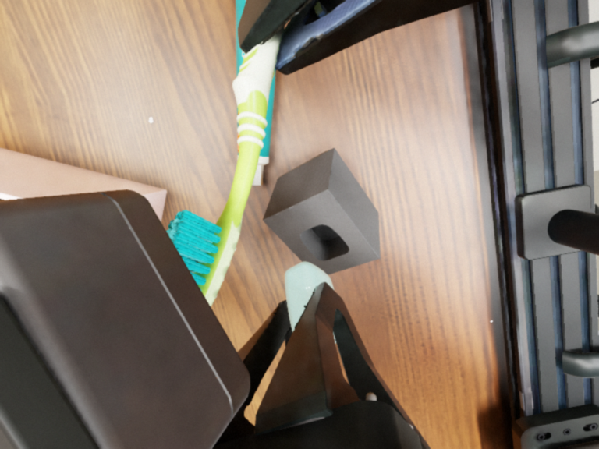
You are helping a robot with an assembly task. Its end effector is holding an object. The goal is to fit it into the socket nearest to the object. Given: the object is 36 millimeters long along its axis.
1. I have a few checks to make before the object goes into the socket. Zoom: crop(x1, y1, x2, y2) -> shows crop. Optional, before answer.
crop(250, 190, 370, 310)
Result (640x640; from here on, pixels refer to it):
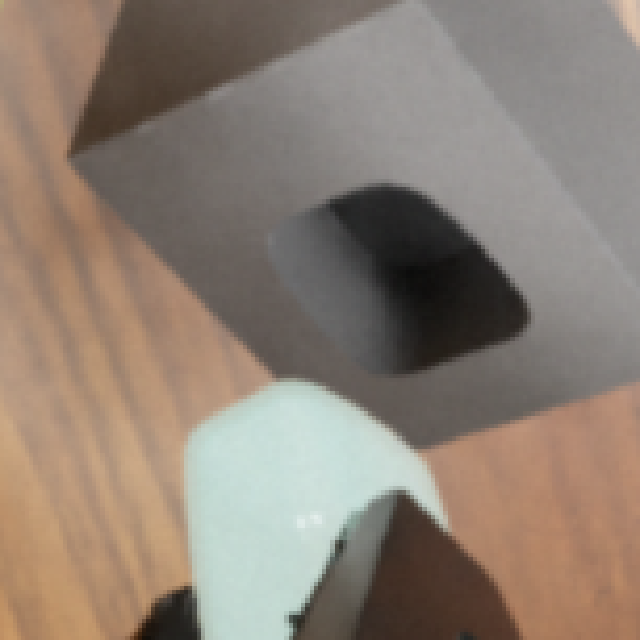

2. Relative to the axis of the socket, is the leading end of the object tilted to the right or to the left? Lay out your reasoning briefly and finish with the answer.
Leading end at [300, 438]
10 mm back along its center line: [315, 528]
If it were straight, that would be at [284, 525]
The difference has a component of 31.1 px to the right
At about 11.14 px/mm, that's 31.1 / 11.14 = 2.8 mm
Its tail end leans asin(2.8 / 10) = 16° that way, so its leading end points to the left
Answer: Left

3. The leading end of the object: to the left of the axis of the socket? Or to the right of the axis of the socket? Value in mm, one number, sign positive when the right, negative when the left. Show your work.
Leading end at [300, 438], socket at [393, 283]
Gap along the axis ≈ 12.0 mm
Pushed straight in, it lands at [317, 345]
Its miss has a component of 65.4 px to the left
Scale that way ≈ 10.35 px/mm
Offset = 65.4 / 10.35 = 6.3 mm
Answer: -6.3

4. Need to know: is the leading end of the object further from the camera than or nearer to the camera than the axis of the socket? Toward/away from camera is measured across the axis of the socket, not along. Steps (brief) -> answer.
Leading end at [300, 438], socket at [393, 283]
Gap along the axis ≈ 12.0 mm
Pushed straight in, it lands at [317, 345]
Its miss has a component of 73.4 px further from the camera
Scale that way ≈ 6.97 px/mm
Offset = 73.4 / 6.97 = 10.5 mm
Answer: Further
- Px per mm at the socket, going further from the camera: 7.3
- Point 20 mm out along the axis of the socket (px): [370, 447]
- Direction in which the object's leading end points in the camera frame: [-0.12, -0.71, 0.69]
